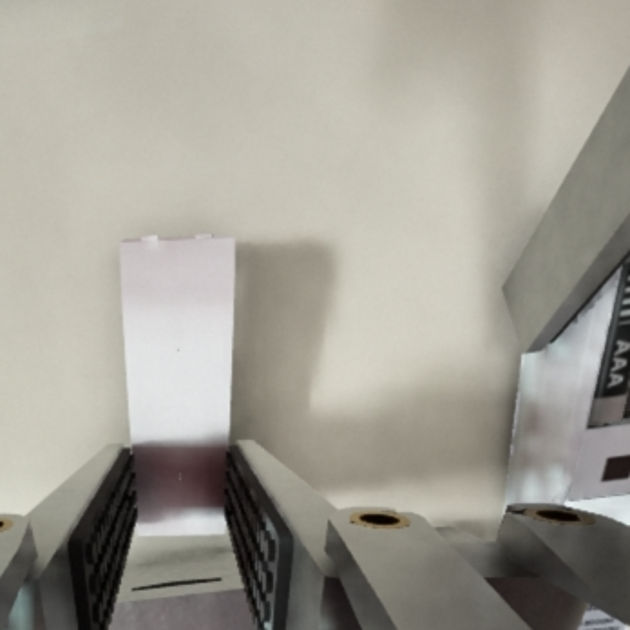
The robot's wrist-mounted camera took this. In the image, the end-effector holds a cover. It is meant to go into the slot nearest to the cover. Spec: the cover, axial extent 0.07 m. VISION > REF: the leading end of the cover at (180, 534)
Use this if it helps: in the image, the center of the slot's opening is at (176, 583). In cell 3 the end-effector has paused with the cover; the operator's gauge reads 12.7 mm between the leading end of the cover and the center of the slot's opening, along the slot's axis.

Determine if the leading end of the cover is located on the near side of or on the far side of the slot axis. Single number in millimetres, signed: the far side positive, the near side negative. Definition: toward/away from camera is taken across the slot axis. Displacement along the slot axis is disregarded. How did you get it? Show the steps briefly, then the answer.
Leading end at (180, 534), slot at (176, 583)
Gap along the axis ≈ 12.7 mm
Pushed straight in, it lands at (186, 575)
Its miss has a component of 6.7 px to the far side
Scale that way ≈ 1.09 px/mm
Offset = 6.7 / 1.09 = 6.1 mm
Answer: 6.1

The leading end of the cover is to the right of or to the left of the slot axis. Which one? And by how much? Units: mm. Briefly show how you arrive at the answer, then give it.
Leading end at (180, 534), slot at (176, 583)
Gap along the axis ≈ 12.7 mm
Pushed straight in, it lands at (186, 575)
Its miss has a component of 11.1 px right
Scale that way ≈ 3.41 px/mm
Offset = 11.1 / 3.41 = 3.3 mm
Answer: Right, 3.3 mm

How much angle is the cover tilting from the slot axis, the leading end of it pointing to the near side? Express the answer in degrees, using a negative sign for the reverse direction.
-8

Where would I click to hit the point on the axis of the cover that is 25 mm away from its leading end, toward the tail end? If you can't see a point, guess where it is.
(179, 444)

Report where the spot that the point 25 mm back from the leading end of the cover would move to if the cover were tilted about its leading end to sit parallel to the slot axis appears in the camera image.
(169, 444)

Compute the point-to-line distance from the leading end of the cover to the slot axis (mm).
7.0 mm
